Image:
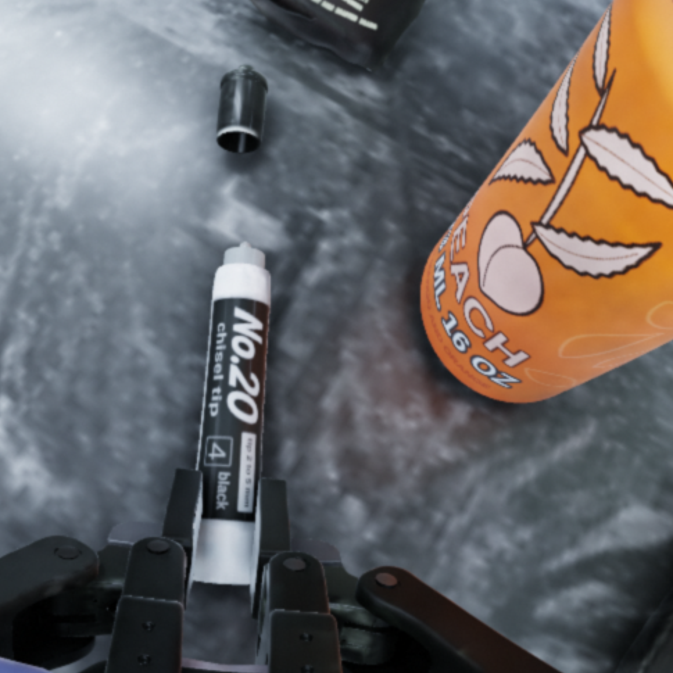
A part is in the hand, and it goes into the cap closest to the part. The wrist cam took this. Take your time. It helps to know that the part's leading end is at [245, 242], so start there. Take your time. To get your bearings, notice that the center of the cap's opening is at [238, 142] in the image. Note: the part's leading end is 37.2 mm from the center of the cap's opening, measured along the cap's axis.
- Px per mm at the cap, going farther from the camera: 1.5
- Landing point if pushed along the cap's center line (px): [254, 140]
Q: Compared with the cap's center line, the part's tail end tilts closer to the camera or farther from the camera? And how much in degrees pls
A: Closer, 1°
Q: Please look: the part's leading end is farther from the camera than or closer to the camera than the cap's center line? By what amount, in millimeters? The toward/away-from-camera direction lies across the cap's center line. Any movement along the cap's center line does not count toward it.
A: Closer, 2 mm
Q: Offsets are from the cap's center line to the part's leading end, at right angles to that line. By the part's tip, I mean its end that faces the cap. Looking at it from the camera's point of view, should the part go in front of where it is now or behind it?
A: behind
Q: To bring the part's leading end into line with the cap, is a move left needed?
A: Yes
